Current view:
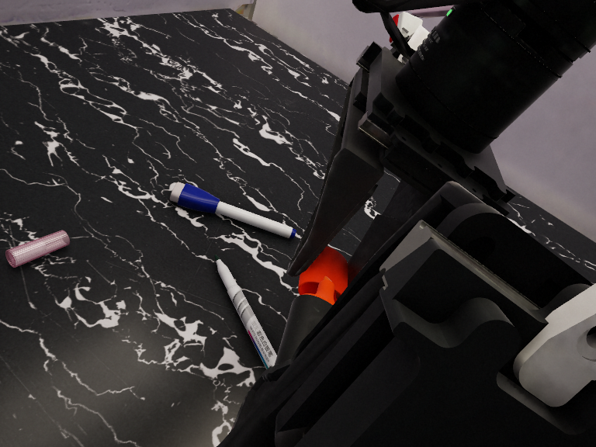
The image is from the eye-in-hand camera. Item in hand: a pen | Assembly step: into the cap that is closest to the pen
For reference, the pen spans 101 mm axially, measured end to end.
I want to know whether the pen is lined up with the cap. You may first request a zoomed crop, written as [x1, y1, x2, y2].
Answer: [290, 210, 410, 330]
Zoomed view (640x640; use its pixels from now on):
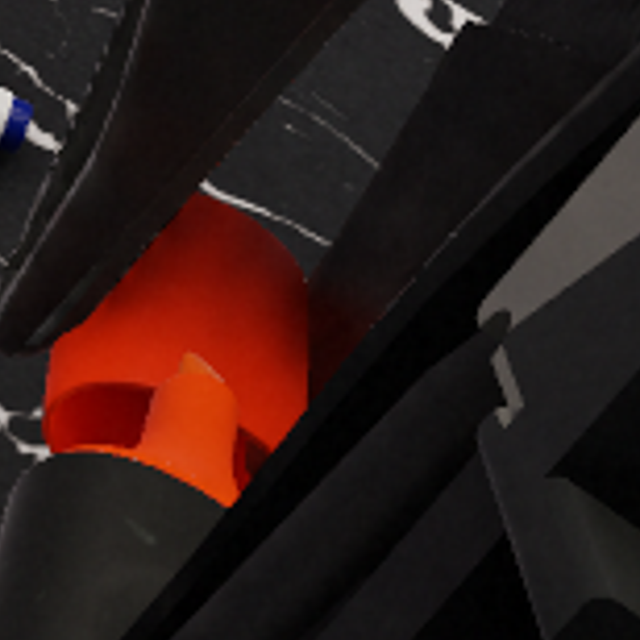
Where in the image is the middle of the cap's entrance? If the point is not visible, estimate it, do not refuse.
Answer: (171, 465)
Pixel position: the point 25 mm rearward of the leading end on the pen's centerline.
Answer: (165, 543)
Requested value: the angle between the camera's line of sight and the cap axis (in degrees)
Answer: 44°
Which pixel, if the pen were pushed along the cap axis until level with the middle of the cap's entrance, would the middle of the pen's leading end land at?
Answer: (207, 343)
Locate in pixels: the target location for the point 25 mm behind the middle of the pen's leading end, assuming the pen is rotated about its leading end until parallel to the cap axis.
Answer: (179, 564)
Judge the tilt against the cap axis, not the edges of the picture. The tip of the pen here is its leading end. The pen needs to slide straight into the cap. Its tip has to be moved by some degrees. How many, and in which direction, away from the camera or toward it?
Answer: 5 degrees, toward the camera.
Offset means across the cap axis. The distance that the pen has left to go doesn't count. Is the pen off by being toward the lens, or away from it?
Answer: Toward the lens, 15.7 mm.
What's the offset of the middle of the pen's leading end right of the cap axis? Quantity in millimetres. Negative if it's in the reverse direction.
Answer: 1.8
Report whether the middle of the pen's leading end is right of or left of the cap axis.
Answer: right
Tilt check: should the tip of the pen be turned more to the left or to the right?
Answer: left
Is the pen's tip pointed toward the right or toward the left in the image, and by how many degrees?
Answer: Toward the right, 3°
